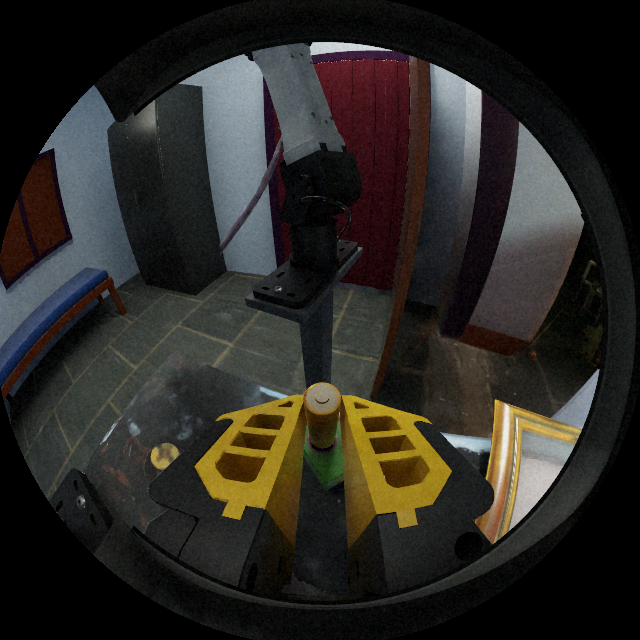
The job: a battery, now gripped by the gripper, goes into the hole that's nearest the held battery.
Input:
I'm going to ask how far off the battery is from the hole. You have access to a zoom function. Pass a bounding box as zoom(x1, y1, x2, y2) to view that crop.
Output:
zoom(270, 380, 370, 480)
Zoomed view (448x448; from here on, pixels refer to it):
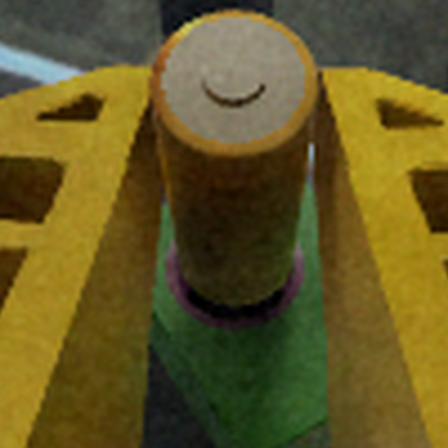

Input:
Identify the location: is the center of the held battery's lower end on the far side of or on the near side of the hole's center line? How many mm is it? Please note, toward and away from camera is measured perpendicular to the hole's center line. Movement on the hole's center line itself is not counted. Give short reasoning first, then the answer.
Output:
Bottom at (236, 254), hole at (234, 266)
Gap along the axis ≈ 4.1 mm
Pushed straight in, it lands at (236, 265)
Its miss has a component of 0.6 px to the far side
Scale that way ≈ 7.05 px/mm
Offset = 0.6 / 7.05 = 0.1 mm
Answer: 0.1 mm to the far side

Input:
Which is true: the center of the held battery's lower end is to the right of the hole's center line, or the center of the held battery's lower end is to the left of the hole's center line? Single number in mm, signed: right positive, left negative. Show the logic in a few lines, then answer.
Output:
Bottom at (236, 254), hole at (234, 266)
Gap along the axis ≈ 4.1 mm
Pushed straight in, it lands at (236, 265)
Its miss has a component of 1.9 px right
Scale that way ≈ 7.87 px/mm
Offset = 1.9 / 7.87 = 0.2 mm
Answer: 0.2

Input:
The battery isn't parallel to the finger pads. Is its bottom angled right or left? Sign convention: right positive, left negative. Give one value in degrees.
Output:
0

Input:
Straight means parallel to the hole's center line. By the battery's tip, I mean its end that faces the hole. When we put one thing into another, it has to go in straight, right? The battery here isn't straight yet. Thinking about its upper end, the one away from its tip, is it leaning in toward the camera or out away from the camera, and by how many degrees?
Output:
In toward the camera, 3 degrees.
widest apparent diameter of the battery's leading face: 114 px
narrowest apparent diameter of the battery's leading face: 103 px
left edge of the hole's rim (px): (174, 266)
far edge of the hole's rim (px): (233, 213)
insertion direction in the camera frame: [0.01, 0.77, 0.64]
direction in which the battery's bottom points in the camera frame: [0.01, 0.73, 0.68]
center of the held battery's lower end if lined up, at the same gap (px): (234, 255)
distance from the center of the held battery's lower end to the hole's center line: 0.3 mm
